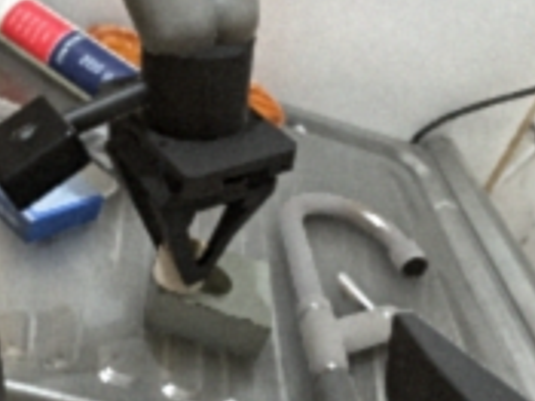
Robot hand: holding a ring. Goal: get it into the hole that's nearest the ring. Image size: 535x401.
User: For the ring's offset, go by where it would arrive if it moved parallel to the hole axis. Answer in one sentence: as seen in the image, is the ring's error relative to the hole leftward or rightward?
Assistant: Its error is leftward.
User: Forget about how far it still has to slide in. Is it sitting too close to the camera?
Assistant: Yes
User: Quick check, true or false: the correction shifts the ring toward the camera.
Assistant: False
